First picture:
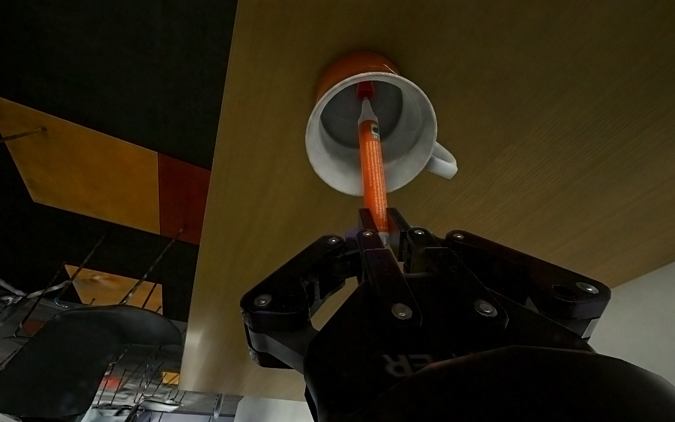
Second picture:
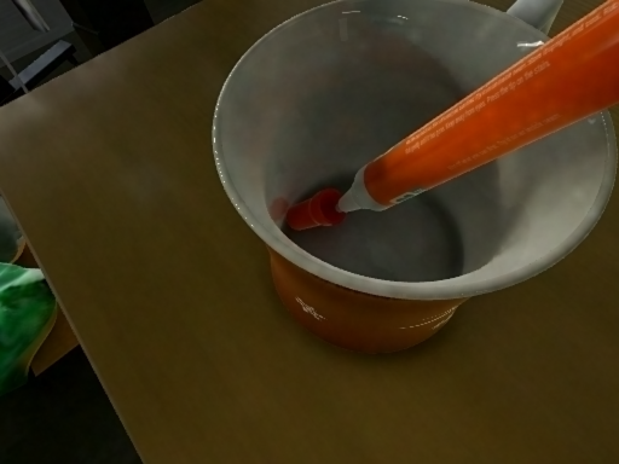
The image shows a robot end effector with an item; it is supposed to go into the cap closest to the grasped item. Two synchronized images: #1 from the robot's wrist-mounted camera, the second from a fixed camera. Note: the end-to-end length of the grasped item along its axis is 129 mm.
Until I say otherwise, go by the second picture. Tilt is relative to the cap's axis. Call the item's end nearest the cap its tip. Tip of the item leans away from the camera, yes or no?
Yes

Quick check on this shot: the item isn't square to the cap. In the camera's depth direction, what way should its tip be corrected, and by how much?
Toward the camera, 7°

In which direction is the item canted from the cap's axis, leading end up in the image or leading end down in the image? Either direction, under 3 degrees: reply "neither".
down

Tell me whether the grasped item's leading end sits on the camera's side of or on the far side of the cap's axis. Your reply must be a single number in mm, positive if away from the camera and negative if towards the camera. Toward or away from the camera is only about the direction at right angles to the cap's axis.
2

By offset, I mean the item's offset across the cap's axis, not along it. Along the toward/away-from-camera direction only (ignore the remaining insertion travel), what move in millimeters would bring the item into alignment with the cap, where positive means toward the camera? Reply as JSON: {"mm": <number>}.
{"mm": 2}
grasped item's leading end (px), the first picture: (365, 97)
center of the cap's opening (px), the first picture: (365, 94)
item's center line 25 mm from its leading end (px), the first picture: (367, 121)
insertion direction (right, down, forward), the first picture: [-0.04, -0.99, 0.15]
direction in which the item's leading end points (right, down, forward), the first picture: [-0.04, -0.95, 0.32]
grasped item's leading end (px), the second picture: (338, 208)
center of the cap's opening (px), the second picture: (332, 206)
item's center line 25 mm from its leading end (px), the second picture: (374, 188)
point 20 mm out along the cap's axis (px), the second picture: (366, 195)
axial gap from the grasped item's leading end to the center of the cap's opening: 1 mm
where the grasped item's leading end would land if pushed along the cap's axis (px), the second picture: (336, 209)
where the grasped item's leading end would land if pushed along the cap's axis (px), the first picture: (365, 96)

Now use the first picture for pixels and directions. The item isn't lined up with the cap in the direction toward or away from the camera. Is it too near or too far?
Too far

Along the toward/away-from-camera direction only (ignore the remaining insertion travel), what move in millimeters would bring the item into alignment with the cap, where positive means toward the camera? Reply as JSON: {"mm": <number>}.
{"mm": 2}
